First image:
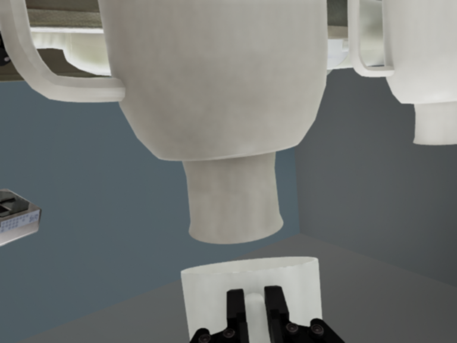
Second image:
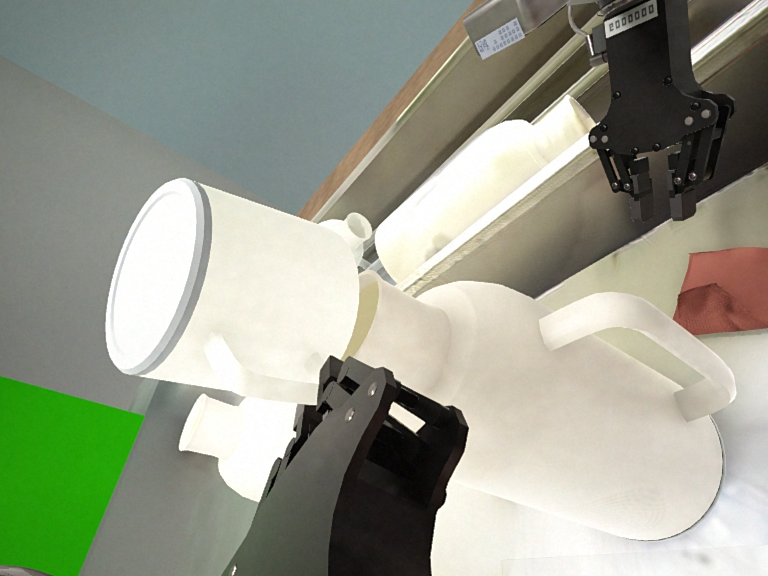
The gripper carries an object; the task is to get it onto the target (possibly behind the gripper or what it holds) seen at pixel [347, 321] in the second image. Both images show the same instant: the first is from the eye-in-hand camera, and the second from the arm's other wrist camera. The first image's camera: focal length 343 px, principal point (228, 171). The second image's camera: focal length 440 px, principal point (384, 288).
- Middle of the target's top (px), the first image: (235, 225)
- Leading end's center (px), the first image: (248, 264)
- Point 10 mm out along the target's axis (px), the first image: (237, 239)
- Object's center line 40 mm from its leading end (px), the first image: (255, 327)
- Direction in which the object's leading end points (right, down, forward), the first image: [-0.09, -0.98, 0.18]
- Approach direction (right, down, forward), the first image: [-0.10, -0.98, -0.18]
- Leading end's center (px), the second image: (295, 309)
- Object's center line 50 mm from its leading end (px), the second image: (205, 286)
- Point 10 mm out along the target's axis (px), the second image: (332, 314)
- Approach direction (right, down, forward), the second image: [0.80, 0.41, 0.44]
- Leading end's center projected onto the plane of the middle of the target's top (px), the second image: (341, 329)
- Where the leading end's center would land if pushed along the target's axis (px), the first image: (244, 224)
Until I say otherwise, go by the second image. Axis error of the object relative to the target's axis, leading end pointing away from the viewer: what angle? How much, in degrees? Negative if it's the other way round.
20
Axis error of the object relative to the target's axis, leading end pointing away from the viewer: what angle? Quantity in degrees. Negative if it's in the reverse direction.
20
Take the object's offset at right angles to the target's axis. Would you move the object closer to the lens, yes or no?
Yes
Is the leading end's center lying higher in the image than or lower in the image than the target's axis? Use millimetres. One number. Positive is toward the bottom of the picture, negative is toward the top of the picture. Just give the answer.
5.6
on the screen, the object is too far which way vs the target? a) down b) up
a
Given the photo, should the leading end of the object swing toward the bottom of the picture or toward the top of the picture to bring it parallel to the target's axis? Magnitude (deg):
Down, 8°
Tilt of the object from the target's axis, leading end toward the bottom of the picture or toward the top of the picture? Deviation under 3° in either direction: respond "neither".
Up
